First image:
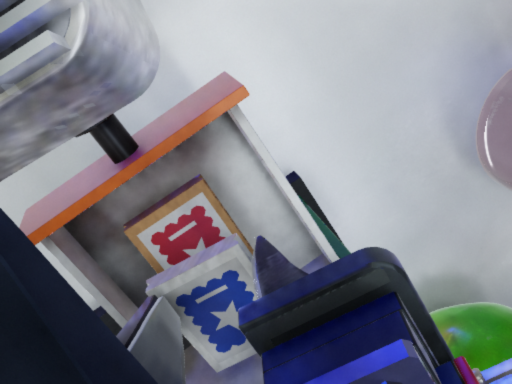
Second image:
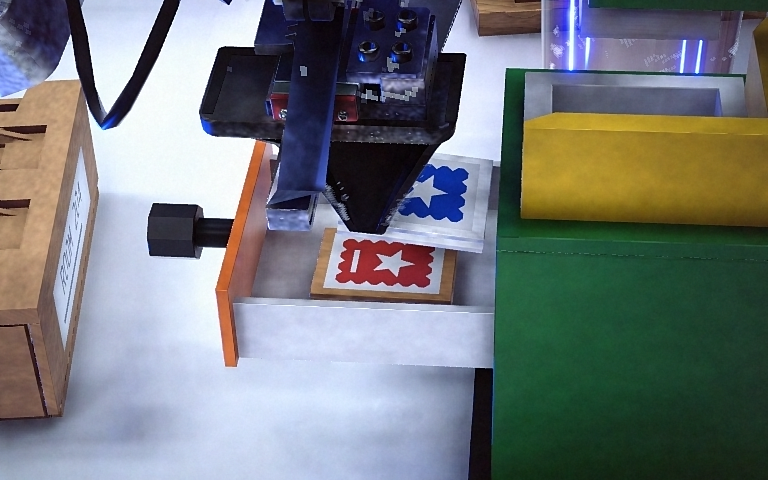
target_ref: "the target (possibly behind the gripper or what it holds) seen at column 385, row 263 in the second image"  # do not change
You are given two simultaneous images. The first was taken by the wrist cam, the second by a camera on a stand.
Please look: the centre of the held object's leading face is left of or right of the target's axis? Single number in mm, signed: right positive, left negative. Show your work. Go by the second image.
Leading end at [415, 203], target at [385, 263]
Gap along the axis ≈ 22.1 mm
Pushed straight on, it lands at [416, 262]
Its miss has a component of 31.1 px right
Scale that way ≈ 3.36 px/mm
Offset = 31.1 / 3.36 = 9.3 mm
Final answer: +9.3

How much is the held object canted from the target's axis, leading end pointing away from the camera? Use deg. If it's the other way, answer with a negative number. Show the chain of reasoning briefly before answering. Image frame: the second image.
Leading end at [415, 203]
10 mm back along its center line: [418, 179]
If it were straight, that would be at [415, 175]
The difference has a component of 4.0 px closer to the camera
At about 2.08 px/mm, that's 4.0 / 2.08 = 1.9 mm
Its rear end leans asin(1.9 / 10) = 11° that way, so its leading end points farther from the camera
Final answer: +11

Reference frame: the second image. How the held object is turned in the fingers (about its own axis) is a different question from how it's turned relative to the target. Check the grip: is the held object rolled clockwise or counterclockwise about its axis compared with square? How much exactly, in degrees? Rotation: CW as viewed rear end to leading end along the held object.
1° clockwise

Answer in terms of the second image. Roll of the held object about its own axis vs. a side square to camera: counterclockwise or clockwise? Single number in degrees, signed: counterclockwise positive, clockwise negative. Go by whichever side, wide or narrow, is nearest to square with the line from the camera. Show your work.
Across its leading end, its midline runs from [344, 194] to [486, 212]
Square to the camera, that would run from [344, 196] to [487, 210]
So it's rolled about 2° clockwise
Final answer: -2

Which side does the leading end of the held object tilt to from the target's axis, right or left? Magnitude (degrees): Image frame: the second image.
4° left

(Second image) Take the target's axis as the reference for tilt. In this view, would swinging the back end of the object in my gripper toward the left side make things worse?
No

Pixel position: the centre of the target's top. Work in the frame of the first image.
[196, 251]

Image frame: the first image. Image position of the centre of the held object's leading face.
[225, 300]

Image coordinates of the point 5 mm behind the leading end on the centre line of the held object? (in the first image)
[226, 311]

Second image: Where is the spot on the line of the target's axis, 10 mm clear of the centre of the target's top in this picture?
[384, 236]

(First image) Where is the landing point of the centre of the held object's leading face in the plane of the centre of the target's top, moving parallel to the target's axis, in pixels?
[213, 268]

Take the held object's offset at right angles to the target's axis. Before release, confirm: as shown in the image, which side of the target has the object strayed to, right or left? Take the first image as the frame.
Right

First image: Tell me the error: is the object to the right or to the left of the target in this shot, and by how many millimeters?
To the right, 3.6 millimeters

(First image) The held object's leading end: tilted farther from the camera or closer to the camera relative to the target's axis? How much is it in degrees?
9° closer
